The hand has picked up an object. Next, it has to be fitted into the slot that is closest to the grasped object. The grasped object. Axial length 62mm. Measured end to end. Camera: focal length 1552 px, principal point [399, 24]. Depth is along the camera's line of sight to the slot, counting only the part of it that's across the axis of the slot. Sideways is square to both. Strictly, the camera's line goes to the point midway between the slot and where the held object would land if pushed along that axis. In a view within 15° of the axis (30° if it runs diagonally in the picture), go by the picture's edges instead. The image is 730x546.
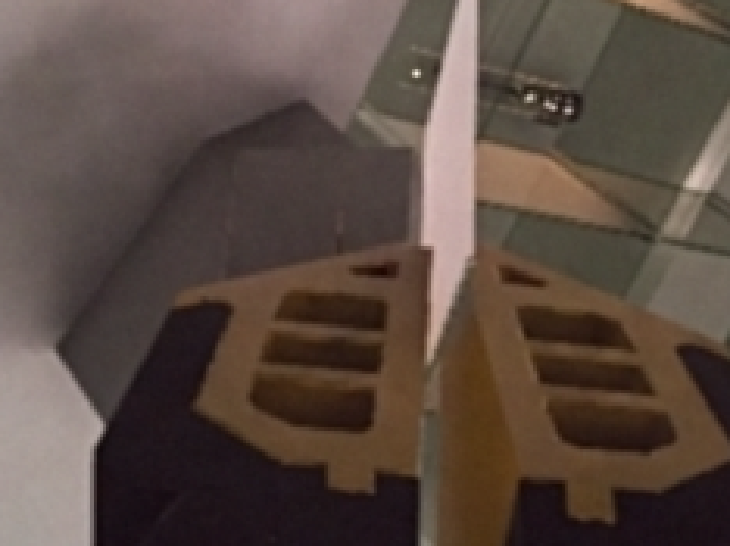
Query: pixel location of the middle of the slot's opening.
[340, 327]
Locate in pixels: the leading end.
[423, 265]
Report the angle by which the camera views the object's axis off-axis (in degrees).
19°
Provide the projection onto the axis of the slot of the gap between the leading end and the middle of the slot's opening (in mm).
30.4 mm
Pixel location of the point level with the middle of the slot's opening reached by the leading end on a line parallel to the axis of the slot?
[446, 336]
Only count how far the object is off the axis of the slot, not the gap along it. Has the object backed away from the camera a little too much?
No
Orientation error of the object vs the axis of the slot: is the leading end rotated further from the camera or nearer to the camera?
Further
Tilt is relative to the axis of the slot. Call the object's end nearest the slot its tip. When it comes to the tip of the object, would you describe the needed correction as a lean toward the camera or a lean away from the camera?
Toward
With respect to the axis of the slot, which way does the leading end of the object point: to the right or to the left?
Left
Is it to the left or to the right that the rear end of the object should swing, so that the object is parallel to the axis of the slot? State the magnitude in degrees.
Left, 10°
